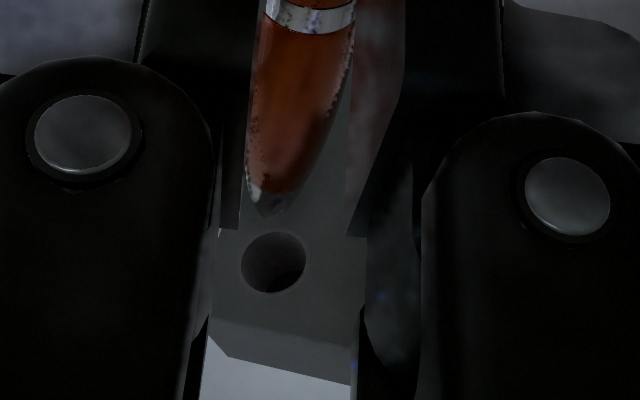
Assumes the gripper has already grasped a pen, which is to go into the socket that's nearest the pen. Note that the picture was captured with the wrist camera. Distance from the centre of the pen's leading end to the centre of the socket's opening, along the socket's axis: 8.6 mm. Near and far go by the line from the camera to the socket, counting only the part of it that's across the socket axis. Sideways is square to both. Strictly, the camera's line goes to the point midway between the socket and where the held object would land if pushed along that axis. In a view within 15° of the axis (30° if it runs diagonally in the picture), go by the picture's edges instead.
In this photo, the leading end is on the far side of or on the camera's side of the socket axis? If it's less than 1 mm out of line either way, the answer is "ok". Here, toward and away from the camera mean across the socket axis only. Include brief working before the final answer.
Leading end at [269, 210], socket at [273, 261]
Gap along the axis ≈ 8.6 mm
Pushed straight in, it lands at [280, 233]
Its miss has a component of 21.6 px away from the camera
Scale that way ≈ 4.87 px/mm
Offset = 21.6 / 4.87 = 4.4 mm
Answer: Far side
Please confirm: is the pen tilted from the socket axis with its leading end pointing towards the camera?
No
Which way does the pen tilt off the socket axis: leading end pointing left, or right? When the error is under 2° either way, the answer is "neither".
Left
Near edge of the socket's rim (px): [286, 288]
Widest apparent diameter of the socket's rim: 67 px
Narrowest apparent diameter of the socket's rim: 58 px
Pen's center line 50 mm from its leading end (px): [308, 10]
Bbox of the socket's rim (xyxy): [241, 231, 305, 292]
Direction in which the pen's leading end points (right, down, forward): [-0.15, 0.46, 0.88]
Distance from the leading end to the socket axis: 5.7 mm
